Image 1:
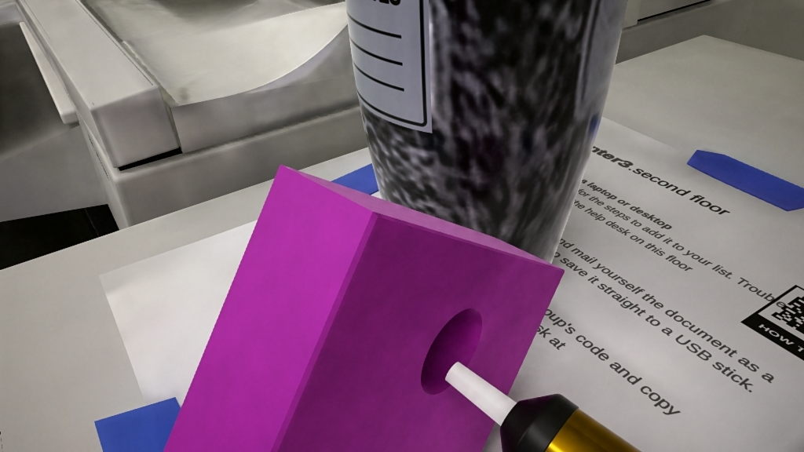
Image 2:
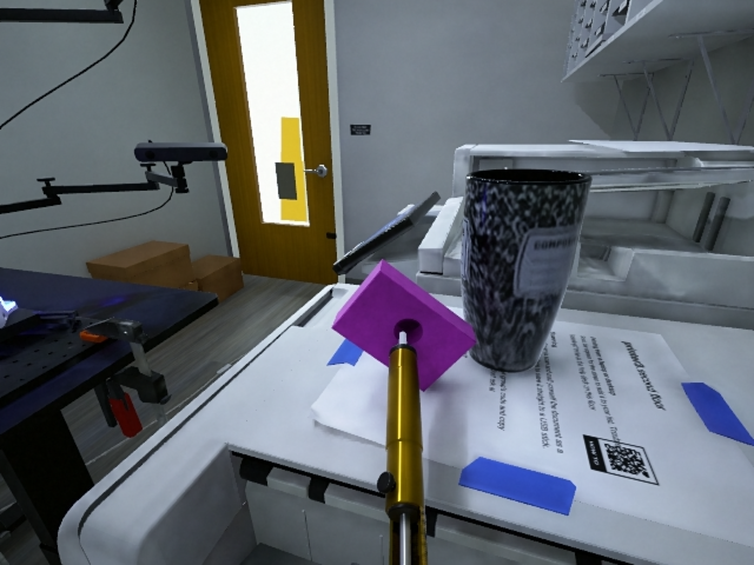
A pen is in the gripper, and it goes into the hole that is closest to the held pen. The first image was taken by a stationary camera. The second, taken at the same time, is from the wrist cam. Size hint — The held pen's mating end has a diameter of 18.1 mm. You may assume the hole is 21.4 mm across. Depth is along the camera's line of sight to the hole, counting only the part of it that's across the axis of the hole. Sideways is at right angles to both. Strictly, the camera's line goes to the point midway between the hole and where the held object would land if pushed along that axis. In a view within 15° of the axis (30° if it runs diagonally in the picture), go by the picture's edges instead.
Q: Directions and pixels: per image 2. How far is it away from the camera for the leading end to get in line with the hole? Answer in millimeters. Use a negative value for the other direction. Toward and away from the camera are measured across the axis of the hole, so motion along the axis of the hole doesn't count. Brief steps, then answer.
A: Image 2: leading end at (402, 334), hole at (408, 331)
Image 1: leading end at (452, 371), hole at (452, 351)
Let g be the gap along the axis, d the offset away from image 2's camera, and s the offset to the right in image 2
s ≈ -4.0 mm
In image 2 it looks 2.0 mm out along the axis: 0.51 g + 0.86 d + 0.01 s = 2.0
In image 1 it looks 2.0 mm out along the axis: 0.91 g + 0.34 d + 0.25 s = 2.0
Solving: g = 3.1 mm, d = 0.5 mm
Answer: -0.5

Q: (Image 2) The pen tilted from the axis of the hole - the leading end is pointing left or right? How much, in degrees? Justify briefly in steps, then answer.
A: Leading end at (402, 334)
50 mm back along its center line: (403, 388)
If it were straight, that would be at (401, 377)
The difference has a component of 2.6 px right
At about 1.66 px/mm, that's 2.6 / 1.66 = 1.6 mm
Its rear end leans asin(1.6 / 50) = 2° that way, so its leading end points left
Answer: 2 degrees left

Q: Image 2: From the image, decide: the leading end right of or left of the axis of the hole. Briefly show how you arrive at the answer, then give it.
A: Leading end at (402, 334), hole at (408, 331)
Gap along the axis ≈ 3.1 mm
Pushed straight in, it lands at (402, 331)
Its miss has a component of 5.5 px left
Scale that way ≈ 1.37 px/mm
Offset = 5.5 / 1.37 = 4.0 mm
Answer: Left

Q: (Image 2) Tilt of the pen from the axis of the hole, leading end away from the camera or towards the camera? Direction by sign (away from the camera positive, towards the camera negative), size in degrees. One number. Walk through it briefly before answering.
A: If it were straight, the pen would be seen about 31° from end-on
It's seen about 41° from end-on
Its rear end leans 41 - 31 = 10° away from the camera, so its leading end points towards the camera
Answer: -10
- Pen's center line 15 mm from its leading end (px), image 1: (510, 415)
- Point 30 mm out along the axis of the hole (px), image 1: (574, 428)
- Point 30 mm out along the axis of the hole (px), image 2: (408, 354)
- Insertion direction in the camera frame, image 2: [0.08, -0.39, 0.92]
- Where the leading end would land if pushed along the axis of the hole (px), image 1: (441, 363)

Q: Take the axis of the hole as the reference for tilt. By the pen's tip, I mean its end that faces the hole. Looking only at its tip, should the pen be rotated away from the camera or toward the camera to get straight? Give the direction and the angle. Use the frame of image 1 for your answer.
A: Away from the camera, 9°

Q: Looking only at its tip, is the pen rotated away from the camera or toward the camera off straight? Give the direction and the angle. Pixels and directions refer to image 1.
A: Toward the camera, 9°
